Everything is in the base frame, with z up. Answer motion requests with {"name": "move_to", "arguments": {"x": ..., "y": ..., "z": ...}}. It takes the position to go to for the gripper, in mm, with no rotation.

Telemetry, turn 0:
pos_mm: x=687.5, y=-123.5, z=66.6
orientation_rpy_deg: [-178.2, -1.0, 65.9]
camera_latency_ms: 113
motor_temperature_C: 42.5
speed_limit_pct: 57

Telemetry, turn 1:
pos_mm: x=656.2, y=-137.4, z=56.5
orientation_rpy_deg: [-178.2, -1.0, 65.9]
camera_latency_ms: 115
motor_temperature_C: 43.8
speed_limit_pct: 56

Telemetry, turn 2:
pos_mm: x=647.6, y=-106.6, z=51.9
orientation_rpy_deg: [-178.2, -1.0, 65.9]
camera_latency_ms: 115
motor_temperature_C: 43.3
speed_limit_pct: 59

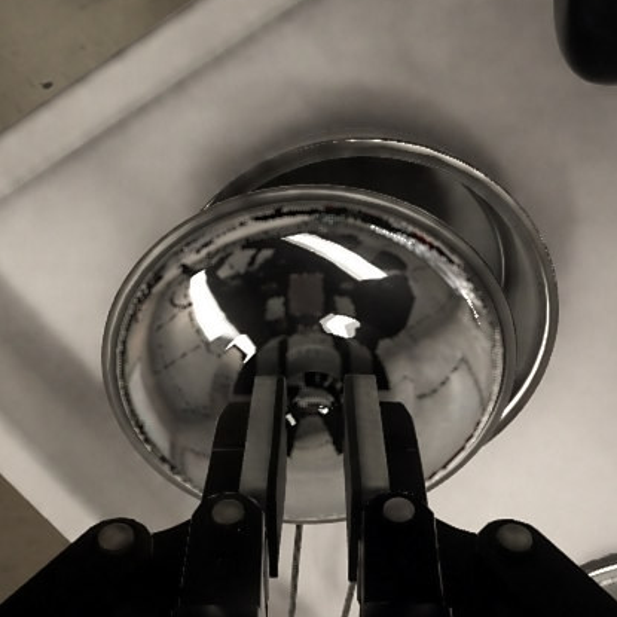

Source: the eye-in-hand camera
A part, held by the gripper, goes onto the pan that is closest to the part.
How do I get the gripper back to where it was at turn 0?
{"name": "move_to", "arguments": {"x": 687.5, "y": -123.5, "z": 66.6}}

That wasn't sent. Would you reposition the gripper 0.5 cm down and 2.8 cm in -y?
{"name": "move_to", "arguments": {"x": 647.6, "y": -134.6, "z": 46.9}}

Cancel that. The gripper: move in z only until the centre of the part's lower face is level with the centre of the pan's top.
{"name": "move_to", "arguments": {"x": 647.6, "y": -106.6, "z": 36.3}}
